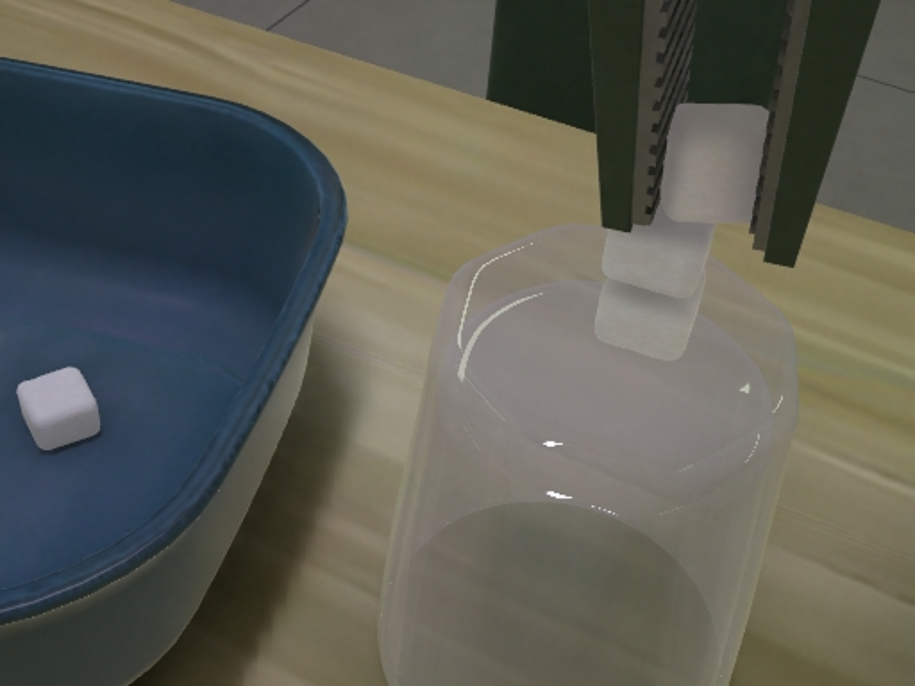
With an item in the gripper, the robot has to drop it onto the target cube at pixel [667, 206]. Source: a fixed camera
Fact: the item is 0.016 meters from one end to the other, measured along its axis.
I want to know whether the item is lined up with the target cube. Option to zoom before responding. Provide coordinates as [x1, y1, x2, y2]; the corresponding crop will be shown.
[560, 60, 900, 400]
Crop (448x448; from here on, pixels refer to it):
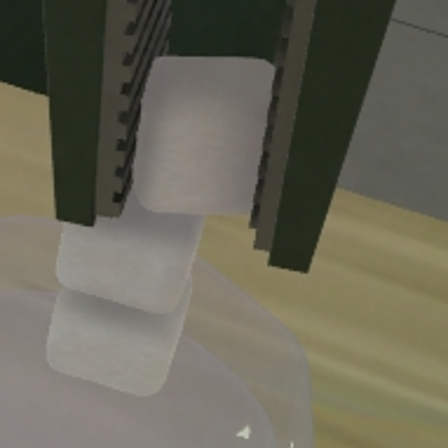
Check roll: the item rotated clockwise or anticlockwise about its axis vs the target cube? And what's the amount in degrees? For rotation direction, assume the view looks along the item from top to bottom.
19 deg anticlockwise
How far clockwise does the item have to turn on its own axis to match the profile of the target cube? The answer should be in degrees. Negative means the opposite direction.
19
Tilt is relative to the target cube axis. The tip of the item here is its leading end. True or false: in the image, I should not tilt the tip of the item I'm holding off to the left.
False
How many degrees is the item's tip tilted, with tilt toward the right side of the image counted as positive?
4°
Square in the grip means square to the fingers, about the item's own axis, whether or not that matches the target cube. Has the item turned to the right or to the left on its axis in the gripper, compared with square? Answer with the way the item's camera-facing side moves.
Right
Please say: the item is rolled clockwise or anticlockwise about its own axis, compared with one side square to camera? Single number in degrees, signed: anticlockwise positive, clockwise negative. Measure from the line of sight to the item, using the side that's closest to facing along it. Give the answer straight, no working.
13
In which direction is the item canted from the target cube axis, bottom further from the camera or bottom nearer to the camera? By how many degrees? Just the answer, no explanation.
5 deg nearer
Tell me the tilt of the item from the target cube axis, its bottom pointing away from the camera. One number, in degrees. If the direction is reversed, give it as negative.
-5
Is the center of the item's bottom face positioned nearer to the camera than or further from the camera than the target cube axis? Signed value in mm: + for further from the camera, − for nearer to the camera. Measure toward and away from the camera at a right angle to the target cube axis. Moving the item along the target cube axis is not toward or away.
-0.7
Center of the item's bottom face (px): (196, 194)
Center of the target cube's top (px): (142, 192)
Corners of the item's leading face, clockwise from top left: (127, 167), (251, 170), (268, 223), (137, 219)
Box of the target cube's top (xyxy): [68, 144, 213, 243]
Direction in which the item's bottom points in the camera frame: [-0.02, 0.79, 0.61]
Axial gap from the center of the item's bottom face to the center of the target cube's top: 1.9 mm
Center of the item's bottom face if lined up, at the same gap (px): (145, 179)
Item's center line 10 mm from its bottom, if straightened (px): (214, 126)
